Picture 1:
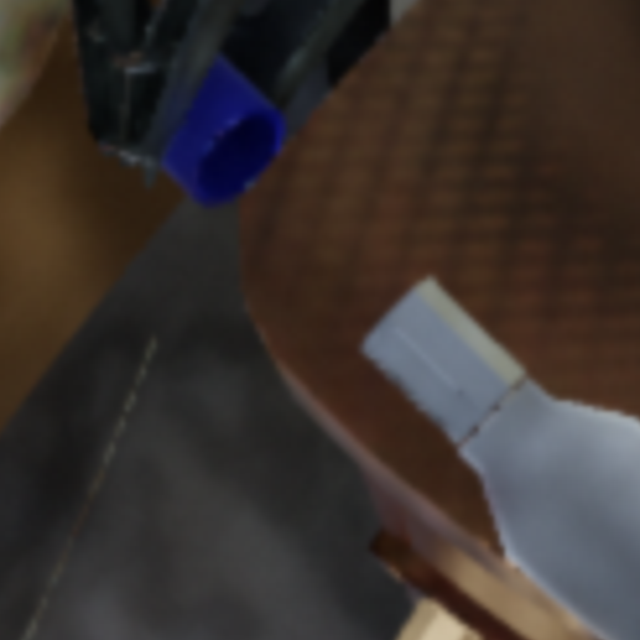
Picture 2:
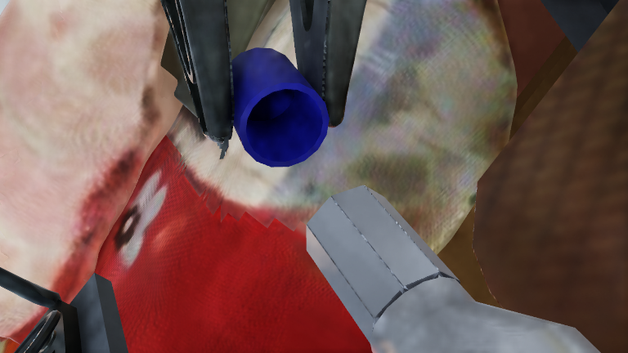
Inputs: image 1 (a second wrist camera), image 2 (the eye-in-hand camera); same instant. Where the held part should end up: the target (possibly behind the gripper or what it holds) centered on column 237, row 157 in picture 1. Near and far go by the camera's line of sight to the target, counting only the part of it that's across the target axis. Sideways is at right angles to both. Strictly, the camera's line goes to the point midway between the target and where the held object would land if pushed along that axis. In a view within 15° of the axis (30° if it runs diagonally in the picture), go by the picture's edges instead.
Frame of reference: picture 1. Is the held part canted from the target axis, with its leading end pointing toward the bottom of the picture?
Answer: no
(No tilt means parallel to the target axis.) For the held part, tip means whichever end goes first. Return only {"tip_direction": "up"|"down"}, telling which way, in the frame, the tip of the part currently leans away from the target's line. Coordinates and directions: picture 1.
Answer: {"tip_direction": "up"}
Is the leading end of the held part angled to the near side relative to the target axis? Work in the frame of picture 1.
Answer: yes
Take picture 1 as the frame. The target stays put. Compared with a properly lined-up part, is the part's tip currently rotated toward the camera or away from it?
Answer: The tip is rotated 13° toward the camera.
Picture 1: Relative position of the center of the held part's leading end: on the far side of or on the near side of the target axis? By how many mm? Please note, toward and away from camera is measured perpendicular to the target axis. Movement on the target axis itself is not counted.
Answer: 0.2 mm to the far side
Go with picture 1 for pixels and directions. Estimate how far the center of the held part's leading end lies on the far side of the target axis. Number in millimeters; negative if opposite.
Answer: 0.2
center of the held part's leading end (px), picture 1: (395, 313)
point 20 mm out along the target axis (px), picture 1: (326, 245)
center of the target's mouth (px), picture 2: (284, 126)
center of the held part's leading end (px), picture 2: (345, 223)
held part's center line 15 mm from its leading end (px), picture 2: (402, 294)
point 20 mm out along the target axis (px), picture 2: (315, 175)
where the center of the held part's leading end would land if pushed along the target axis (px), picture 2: (285, 127)
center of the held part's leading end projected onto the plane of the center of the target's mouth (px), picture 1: (237, 158)
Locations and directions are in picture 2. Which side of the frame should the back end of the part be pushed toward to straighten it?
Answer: Left
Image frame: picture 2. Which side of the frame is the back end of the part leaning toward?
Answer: Right
